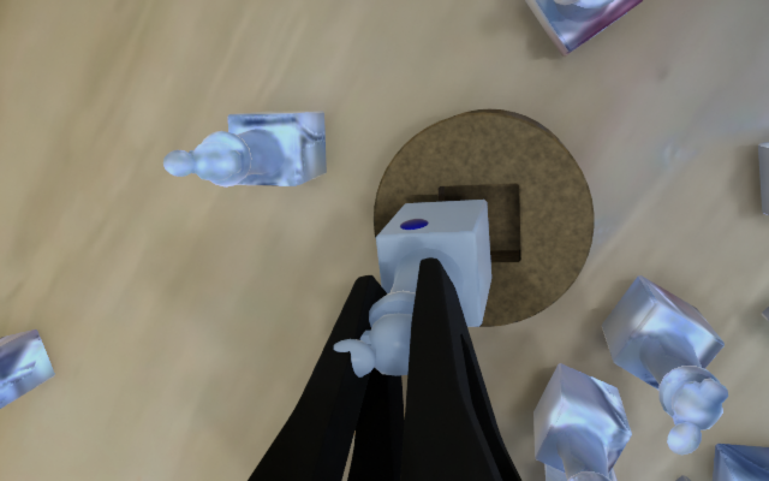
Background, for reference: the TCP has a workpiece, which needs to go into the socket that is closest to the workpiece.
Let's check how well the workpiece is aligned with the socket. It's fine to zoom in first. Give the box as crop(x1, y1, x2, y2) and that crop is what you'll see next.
crop(270, 150, 570, 450)
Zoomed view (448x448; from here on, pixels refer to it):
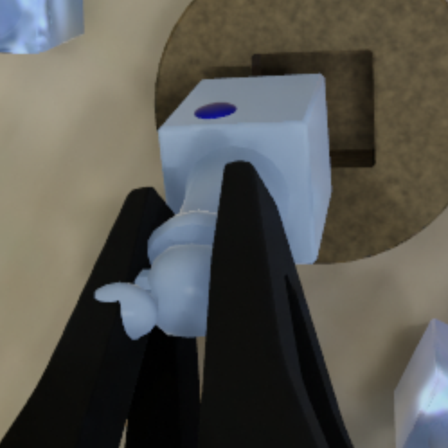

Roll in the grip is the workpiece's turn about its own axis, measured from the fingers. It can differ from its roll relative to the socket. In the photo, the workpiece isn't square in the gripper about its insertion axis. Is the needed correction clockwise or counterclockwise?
Counterclockwise

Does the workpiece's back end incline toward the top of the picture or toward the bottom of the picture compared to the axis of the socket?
down

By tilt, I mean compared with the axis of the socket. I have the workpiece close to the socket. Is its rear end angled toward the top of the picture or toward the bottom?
Bottom

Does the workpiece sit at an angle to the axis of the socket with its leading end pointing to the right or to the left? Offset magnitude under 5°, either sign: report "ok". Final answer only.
ok

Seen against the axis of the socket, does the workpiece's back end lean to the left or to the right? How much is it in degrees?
1.4° left

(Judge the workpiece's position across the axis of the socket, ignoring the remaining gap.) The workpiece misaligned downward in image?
Yes

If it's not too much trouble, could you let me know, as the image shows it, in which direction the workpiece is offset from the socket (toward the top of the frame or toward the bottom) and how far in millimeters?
Toward the bottom of the frame, 2 mm

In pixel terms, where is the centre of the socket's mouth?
(313, 110)

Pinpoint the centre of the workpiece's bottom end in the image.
(265, 136)

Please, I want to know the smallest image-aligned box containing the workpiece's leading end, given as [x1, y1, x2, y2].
[199, 72, 332, 195]

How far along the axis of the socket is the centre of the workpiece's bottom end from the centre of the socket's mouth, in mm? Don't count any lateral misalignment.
Unclear when looking along the axis: about 6 to 26 mm. A look from the side would settle it.

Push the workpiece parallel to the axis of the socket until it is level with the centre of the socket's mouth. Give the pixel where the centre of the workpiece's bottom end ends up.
(274, 118)

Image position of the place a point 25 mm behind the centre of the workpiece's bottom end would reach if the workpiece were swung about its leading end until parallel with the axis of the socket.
(248, 170)
